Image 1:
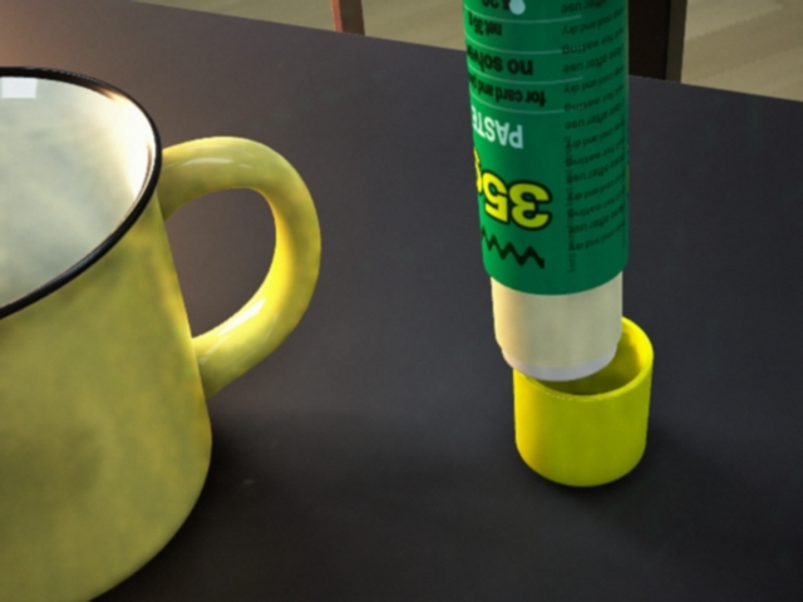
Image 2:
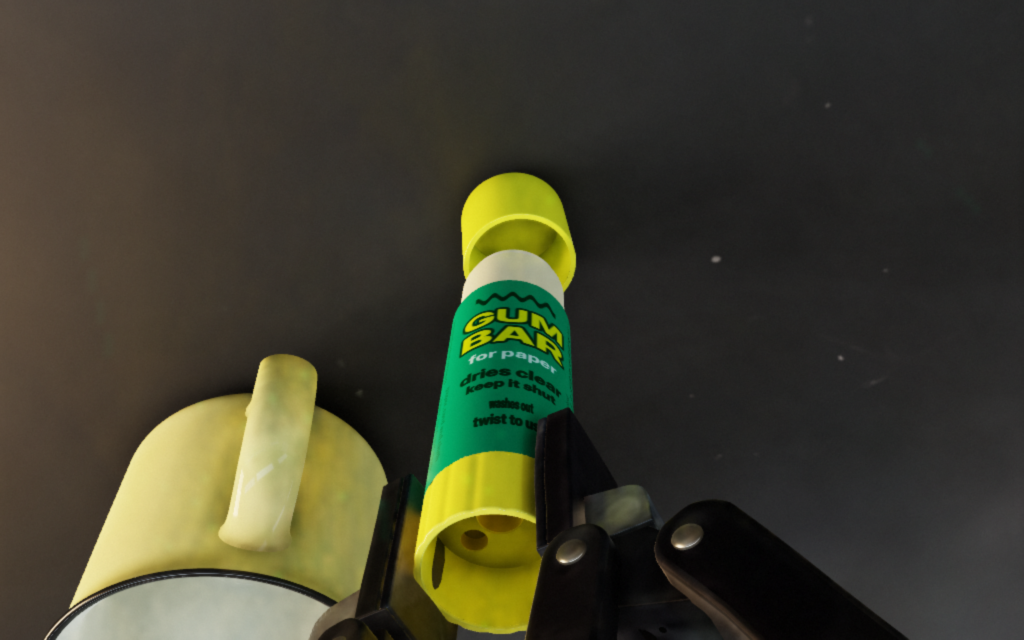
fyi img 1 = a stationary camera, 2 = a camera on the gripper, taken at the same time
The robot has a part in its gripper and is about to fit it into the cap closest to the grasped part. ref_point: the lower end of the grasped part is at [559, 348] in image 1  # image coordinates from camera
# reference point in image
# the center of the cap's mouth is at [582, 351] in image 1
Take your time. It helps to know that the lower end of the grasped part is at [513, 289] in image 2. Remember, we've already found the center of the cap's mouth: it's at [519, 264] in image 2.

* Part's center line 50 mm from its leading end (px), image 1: [550, 140]
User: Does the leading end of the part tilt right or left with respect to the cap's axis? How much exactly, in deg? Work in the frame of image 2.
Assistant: Right, 5°
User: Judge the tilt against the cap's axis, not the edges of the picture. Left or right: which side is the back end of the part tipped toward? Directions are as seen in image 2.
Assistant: Left
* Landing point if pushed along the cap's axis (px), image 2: [512, 283]
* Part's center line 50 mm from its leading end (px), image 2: [507, 389]
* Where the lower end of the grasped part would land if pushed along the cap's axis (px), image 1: [558, 360]
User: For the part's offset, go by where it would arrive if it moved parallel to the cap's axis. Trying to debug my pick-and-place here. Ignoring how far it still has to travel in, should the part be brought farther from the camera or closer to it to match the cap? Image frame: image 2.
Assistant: Closer
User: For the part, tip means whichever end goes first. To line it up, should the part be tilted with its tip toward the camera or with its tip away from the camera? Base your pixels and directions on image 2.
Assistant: Tilt it 4° with its tip toward the camera.
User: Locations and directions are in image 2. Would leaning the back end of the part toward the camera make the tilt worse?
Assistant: Yes
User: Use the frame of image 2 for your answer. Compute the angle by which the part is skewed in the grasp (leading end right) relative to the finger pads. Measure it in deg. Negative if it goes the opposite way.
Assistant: 0
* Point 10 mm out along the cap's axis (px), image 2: [522, 283]
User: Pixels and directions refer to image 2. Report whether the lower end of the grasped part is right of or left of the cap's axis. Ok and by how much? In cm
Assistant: Left, 0.26 cm
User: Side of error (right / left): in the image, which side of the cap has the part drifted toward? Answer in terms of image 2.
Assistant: Left
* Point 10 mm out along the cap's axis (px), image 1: [583, 317]
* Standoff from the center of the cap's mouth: 0.37 cm
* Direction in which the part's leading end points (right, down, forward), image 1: [0.11, 0.83, 0.54]
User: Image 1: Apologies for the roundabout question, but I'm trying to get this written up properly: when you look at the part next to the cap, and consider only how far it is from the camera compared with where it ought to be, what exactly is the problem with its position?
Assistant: It's too close to the camera
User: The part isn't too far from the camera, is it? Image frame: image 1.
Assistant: No, it isn't.
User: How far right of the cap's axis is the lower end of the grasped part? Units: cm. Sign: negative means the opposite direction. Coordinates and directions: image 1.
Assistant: -0.51
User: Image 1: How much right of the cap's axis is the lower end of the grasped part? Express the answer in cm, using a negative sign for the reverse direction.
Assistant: -0.51
